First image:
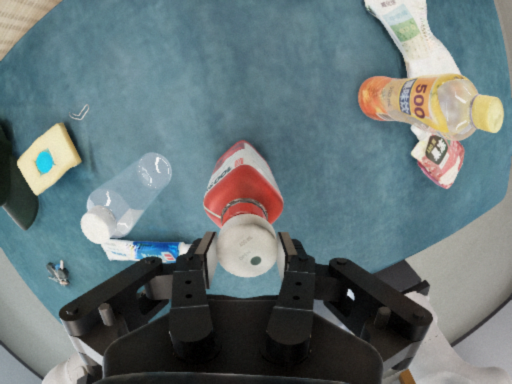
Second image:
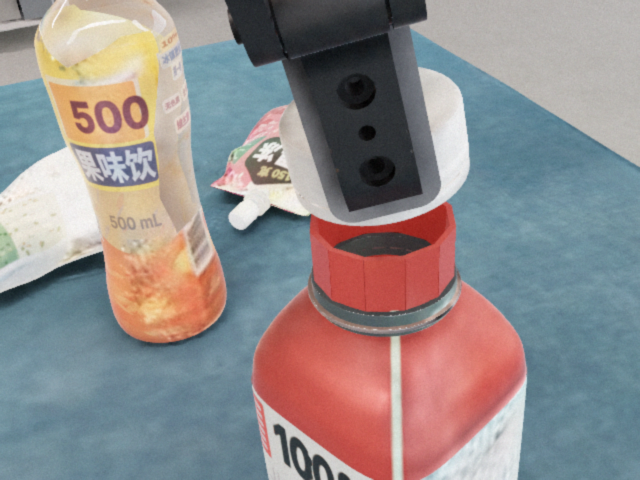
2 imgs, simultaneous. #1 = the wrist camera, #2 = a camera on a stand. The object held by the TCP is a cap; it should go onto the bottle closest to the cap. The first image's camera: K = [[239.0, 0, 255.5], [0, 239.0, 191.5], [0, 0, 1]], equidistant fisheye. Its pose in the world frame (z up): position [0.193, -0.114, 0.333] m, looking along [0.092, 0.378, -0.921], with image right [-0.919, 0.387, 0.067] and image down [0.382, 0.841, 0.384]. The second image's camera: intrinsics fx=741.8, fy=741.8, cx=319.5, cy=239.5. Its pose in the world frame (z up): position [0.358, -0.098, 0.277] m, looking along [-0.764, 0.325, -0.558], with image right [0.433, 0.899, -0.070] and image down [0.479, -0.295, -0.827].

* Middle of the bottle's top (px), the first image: (244, 231)
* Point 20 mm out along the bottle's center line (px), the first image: (245, 247)
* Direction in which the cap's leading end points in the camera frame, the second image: [0.20, 0.78, 0.60]
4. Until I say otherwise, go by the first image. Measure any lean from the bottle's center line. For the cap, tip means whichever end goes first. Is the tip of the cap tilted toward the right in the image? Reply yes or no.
yes
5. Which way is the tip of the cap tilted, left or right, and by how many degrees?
Right, 3 degrees
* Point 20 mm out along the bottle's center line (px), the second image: (379, 142)
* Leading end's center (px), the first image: (247, 240)
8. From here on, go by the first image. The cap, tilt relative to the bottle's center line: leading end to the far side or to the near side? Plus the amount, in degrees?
8° to the far side
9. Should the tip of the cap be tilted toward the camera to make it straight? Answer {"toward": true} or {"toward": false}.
{"toward": true}
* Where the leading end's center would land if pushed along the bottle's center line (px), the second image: (381, 214)
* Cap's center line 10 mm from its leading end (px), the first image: (247, 247)
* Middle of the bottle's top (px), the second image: (381, 218)
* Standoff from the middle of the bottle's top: 0.0113 m
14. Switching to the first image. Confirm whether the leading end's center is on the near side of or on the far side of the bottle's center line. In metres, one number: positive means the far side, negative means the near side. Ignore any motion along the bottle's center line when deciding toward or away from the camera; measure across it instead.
0.0003
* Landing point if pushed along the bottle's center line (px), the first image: (246, 231)
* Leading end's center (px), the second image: (380, 173)
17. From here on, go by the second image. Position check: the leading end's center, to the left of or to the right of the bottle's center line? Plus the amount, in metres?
0.0001 m right
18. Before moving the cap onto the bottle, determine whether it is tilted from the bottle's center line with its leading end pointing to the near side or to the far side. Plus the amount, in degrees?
4° to the far side
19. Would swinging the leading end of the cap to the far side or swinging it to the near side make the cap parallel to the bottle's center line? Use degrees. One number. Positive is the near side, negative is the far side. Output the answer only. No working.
4
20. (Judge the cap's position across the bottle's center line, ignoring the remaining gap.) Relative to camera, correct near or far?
Near
